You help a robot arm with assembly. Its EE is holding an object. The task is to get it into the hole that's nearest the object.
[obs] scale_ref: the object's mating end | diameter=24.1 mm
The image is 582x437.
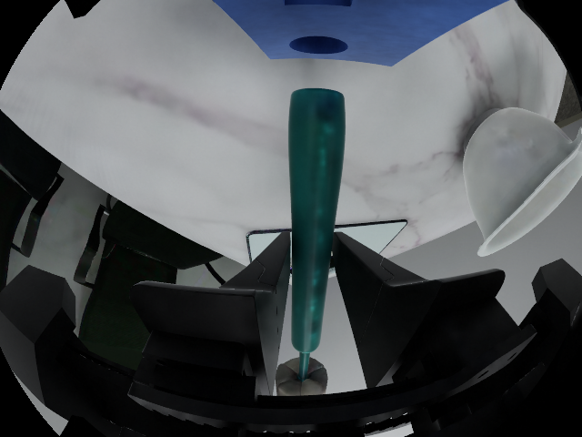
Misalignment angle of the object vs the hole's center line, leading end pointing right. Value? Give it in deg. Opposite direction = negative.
-1

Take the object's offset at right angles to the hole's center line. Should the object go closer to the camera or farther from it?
Farther

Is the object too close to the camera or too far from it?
Too close

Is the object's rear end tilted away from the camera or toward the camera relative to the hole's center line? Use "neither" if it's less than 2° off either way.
Toward

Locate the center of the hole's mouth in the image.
(318, 46)

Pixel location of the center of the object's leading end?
(317, 92)

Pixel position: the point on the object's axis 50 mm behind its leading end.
(314, 206)

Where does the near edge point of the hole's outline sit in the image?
(318, 36)

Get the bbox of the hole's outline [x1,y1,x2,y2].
[289, 36, 347, 53]

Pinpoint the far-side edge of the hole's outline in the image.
(318, 53)

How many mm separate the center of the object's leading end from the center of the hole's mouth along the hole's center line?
25.5 mm

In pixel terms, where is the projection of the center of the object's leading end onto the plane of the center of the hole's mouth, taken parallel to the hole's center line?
(318, 37)
